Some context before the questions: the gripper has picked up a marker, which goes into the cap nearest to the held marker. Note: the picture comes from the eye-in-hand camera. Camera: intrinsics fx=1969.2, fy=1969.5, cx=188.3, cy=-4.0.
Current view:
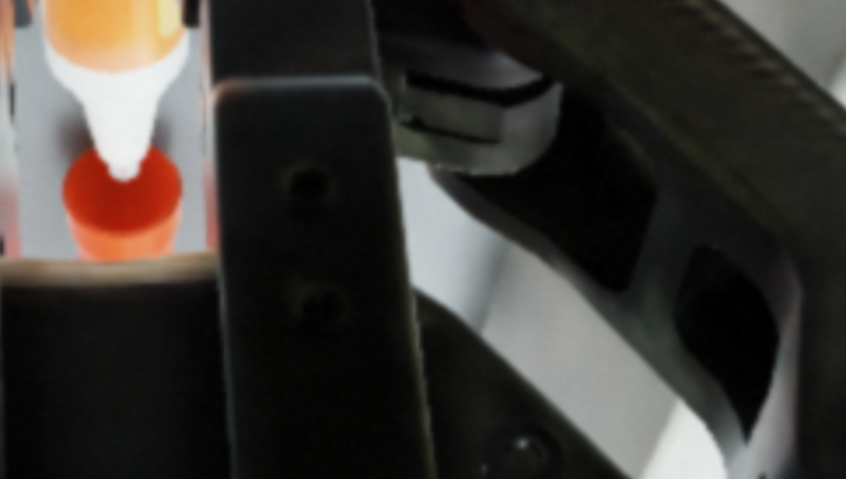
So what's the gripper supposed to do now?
It's lined up and straight, so slide it straight in.
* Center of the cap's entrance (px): (122, 187)
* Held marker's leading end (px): (124, 171)
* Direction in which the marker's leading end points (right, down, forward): [0.01, 0.66, 0.75]
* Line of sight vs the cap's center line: 36 deg
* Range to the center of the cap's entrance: 23.8 cm
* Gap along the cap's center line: 0.6 mm
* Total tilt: 0 deg
